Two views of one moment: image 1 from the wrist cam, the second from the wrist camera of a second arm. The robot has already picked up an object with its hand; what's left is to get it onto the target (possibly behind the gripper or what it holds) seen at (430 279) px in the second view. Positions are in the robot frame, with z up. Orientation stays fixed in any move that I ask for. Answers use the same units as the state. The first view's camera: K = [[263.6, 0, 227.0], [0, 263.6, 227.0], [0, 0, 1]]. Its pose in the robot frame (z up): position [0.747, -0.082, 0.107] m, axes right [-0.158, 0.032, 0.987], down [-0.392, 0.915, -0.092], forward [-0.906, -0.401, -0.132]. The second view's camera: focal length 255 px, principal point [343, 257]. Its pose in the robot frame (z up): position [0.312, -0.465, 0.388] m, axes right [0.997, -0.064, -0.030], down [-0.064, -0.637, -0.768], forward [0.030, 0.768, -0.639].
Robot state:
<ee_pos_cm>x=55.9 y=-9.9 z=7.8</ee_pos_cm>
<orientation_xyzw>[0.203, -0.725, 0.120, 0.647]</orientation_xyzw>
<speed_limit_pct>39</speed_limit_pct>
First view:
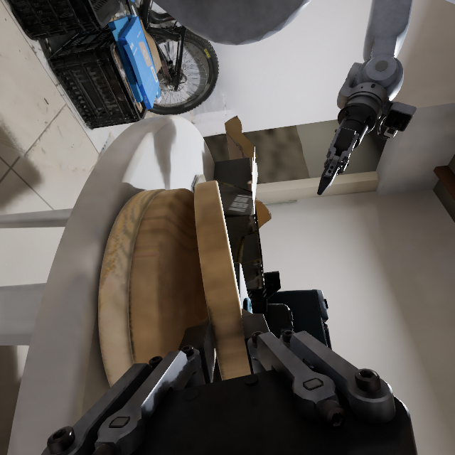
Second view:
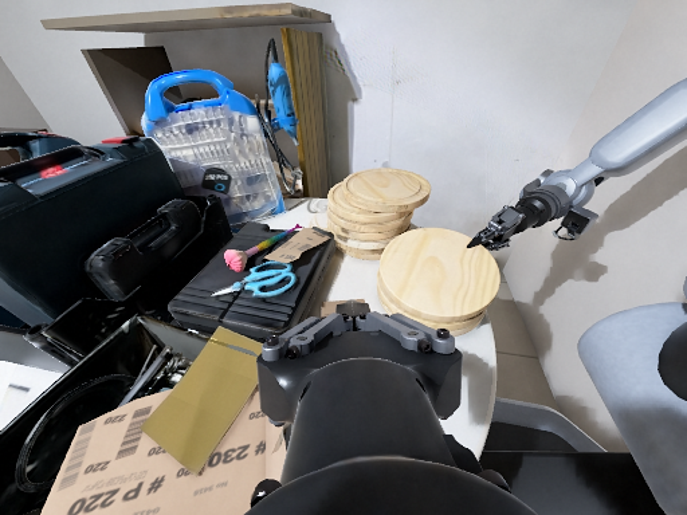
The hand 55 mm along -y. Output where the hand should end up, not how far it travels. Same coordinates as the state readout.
x=55.9 y=-15.4 z=7.8
